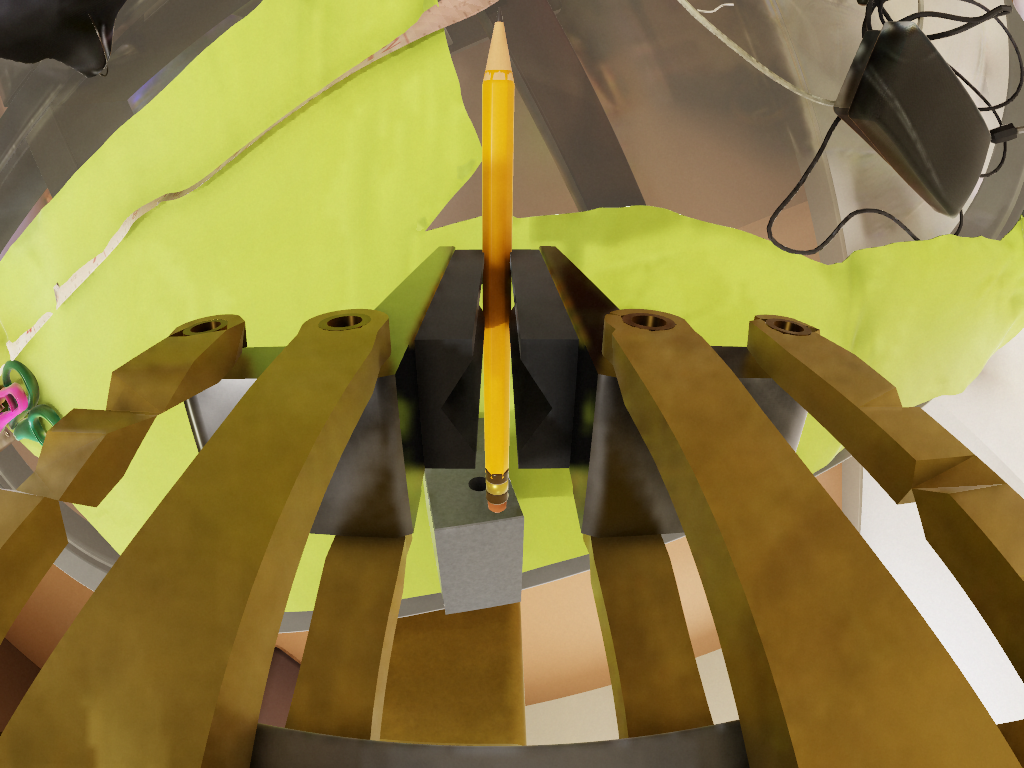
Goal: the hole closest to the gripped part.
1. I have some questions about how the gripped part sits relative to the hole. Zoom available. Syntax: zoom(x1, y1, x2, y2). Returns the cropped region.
zoom(400, 450, 590, 640)
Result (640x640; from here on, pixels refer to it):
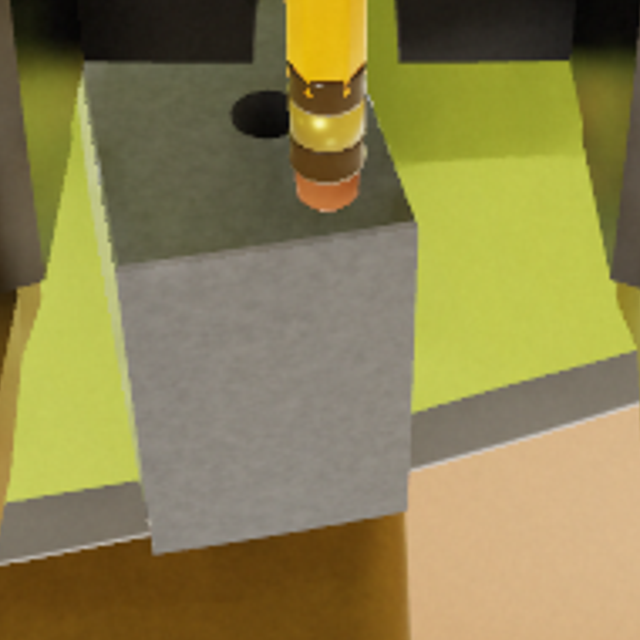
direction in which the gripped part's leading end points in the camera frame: [-0.01, 0.87, 0.50]
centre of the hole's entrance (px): (267, 114)
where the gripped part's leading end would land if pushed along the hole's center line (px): (328, 250)
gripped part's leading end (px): (327, 198)
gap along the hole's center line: 7.4 mm
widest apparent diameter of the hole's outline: 75 px
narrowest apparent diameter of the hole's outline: 48 px
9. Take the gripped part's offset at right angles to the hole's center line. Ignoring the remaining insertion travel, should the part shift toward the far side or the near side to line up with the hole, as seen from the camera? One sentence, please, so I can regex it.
It should shift toward the far side.
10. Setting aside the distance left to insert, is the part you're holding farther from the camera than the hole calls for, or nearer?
Nearer
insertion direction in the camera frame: [-0.01, 0.87, 0.49]
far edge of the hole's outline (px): (267, 90)
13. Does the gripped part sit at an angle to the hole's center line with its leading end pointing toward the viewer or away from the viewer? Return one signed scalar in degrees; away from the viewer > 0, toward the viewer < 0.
+1
